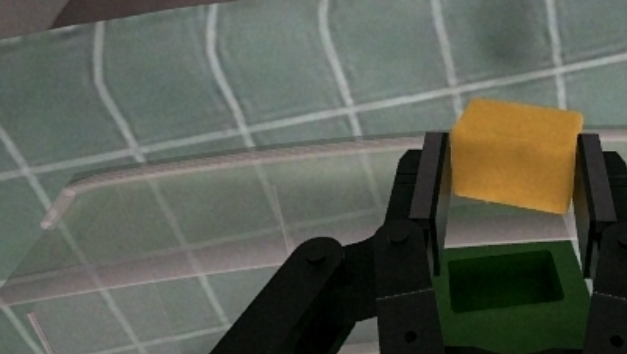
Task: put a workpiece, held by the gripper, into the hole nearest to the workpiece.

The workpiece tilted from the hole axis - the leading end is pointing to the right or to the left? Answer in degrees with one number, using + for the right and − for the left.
-1

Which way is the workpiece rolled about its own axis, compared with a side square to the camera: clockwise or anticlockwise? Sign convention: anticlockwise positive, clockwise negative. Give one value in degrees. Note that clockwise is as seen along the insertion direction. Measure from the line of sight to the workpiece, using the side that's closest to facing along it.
-14

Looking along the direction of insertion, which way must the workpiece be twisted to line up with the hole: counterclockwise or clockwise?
counterclockwise

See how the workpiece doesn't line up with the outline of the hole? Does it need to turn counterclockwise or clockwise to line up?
counterclockwise

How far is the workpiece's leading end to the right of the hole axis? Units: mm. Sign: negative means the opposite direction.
4.8

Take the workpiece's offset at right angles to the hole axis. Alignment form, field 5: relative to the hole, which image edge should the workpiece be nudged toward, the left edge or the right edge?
Left edge

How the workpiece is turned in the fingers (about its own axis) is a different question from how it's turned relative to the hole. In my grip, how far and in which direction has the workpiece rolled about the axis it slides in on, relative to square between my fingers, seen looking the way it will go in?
15° clockwise

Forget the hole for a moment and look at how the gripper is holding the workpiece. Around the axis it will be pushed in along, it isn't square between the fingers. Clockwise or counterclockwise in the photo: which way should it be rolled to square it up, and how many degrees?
counterclockwise, 15 degrees

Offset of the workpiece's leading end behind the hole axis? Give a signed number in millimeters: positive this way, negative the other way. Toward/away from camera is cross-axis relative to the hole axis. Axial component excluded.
5.1

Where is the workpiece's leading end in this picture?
[516, 185]

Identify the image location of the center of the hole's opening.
[503, 279]

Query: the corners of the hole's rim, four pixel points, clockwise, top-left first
[446, 260], [550, 249], [565, 299], [451, 313]

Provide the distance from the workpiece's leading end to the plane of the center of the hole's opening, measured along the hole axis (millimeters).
35.3 mm

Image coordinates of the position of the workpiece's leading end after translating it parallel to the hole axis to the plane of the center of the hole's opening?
[517, 268]
